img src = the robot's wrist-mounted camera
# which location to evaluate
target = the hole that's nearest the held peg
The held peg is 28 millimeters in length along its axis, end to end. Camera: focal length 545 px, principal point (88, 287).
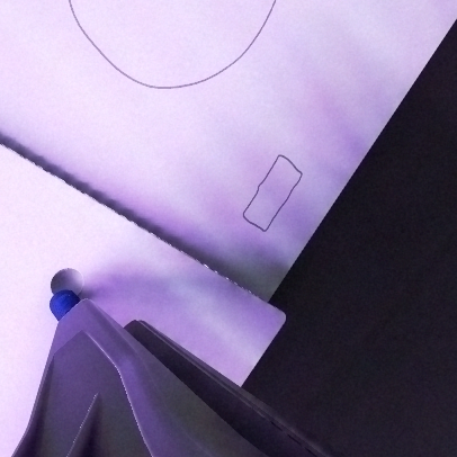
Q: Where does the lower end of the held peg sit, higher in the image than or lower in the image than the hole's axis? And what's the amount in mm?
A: lower, 3.8 mm
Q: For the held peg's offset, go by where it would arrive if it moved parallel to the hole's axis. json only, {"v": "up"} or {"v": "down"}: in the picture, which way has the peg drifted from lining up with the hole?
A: {"v": "down"}
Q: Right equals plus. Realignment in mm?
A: 2.0 mm
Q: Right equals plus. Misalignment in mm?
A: -2.0 mm
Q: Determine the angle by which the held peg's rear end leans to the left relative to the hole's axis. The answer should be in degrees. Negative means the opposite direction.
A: -1
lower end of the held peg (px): (63, 302)
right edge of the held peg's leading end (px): (77, 300)
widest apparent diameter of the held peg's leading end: 30 px
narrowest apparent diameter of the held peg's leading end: 26 px
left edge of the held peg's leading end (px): (48, 304)
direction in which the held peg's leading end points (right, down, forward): [-0.35, -0.37, 0.86]
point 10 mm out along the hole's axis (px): (79, 298)
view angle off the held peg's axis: 30 deg
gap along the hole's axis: 2.7 mm
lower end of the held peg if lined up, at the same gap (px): (70, 288)
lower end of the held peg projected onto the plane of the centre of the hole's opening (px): (60, 298)
